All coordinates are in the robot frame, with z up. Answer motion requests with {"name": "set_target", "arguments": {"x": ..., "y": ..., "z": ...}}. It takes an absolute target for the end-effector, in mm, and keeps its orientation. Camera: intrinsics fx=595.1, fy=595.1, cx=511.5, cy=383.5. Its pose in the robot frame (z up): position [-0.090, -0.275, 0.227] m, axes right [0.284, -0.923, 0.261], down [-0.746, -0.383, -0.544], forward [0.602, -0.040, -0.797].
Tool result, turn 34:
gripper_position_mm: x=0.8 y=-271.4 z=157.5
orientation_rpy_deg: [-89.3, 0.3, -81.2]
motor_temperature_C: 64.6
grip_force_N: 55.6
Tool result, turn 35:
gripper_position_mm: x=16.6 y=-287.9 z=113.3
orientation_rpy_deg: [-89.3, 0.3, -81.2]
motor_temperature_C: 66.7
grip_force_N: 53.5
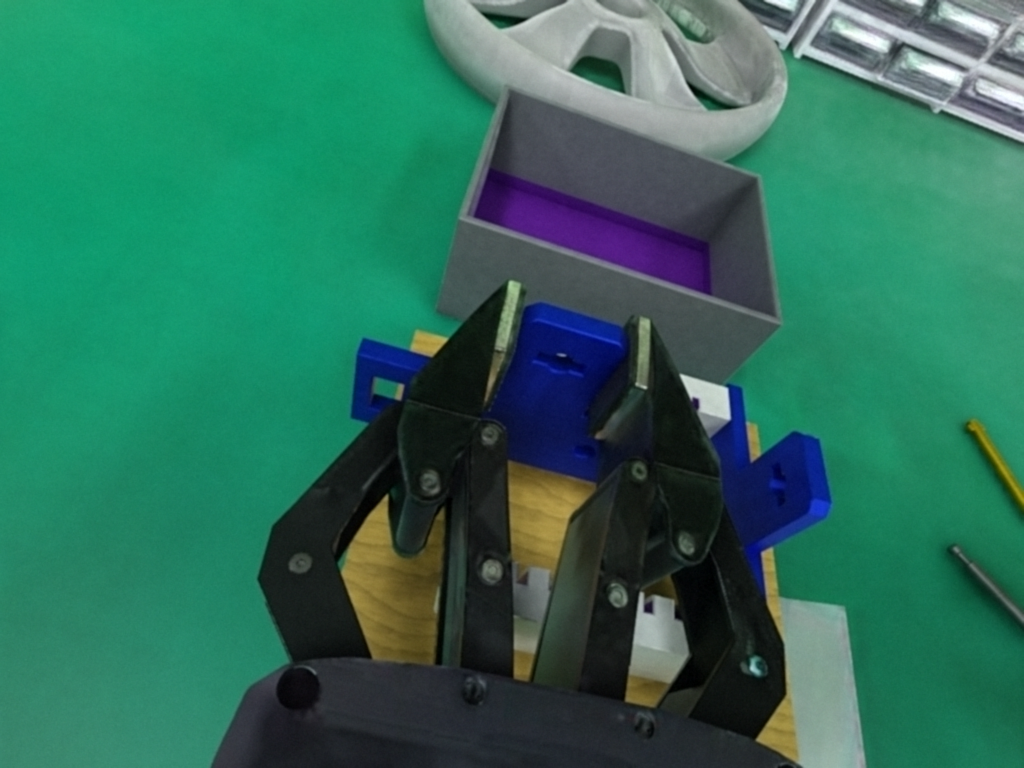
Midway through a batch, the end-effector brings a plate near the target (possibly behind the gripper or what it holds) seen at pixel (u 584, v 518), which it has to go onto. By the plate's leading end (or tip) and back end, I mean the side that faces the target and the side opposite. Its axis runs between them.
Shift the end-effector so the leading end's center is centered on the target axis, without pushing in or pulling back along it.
{"name": "set_target", "arguments": {"x": 16.4, "y": -323.4, "z": 113.3}}
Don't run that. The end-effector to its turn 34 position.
{"name": "set_target", "arguments": {"x": 0.8, "y": -271.4, "z": 157.5}}
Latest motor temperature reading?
66.7 C
